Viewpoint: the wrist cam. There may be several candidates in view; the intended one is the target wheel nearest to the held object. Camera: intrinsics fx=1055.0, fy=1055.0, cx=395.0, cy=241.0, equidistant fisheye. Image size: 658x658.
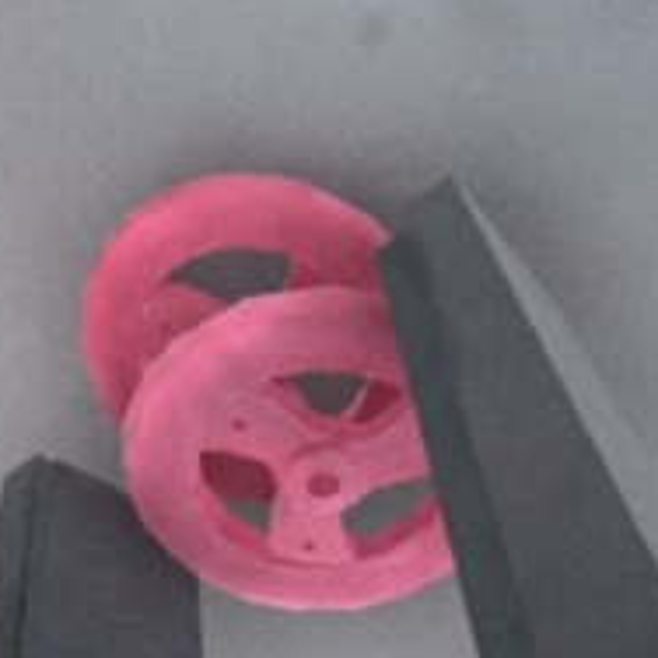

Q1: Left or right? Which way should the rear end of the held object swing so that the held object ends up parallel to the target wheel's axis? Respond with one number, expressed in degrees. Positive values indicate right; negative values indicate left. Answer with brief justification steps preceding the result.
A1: Leading end at (321, 444)
10 mm back along its center line: (325, 531)
If it were straight, that would be at (301, 519)
The difference has a component of 26.9 px right
At about 14.14 px/mm, that's 26.9 / 14.14 = 1.9 mm
Its rear end leans asin(1.9 / 10) = 11° that way, so its leading end points left
So: -11

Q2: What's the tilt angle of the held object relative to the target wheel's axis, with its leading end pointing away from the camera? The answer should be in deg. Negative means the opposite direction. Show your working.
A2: Leading end at (321, 444)
10 mm back along its center line: (325, 531)
If it were straight, that would be at (301, 519)
The difference has a component of 5.5 px farther from the camera
At about 11.01 px/mm, that's 5.5 / 11.01 = 0.5 mm
Its rear end leans asin(0.5 / 10) = 3° that way, so its leading end points closer to the camera
So: -3

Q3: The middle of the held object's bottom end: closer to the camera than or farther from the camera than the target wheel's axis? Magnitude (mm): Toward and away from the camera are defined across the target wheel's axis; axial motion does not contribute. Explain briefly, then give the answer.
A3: Leading end at (321, 444), target wheel at (249, 364)
Gap along the axis ≈ 5.0 mm
Pushed straight on, it lands at (330, 411)
Its miss has a component of 18.8 px farther from the camera
Scale that way ≈ 10.36 px/mm
Offset = 18.8 / 10.36 = 1.8 mm
So: 1.8 mm farther

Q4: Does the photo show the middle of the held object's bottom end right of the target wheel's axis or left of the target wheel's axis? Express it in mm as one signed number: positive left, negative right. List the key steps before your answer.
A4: Leading end at (321, 444), target wheel at (249, 364)
Gap along the axis ≈ 5.0 mm
Pushed straight on, it lands at (330, 411)
Its miss has a component of 91.6 px right
Scale that way ≈ 12.2 px/mm
Offset = 91.6 / 12.2 = 7.5 mm
So: -7.5

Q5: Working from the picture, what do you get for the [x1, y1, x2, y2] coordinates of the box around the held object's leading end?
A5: [132, 280, 512, 575]

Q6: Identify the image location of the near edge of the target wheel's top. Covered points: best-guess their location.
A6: (302, 201)

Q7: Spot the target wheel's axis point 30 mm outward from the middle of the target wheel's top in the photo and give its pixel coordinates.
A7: (147, 606)
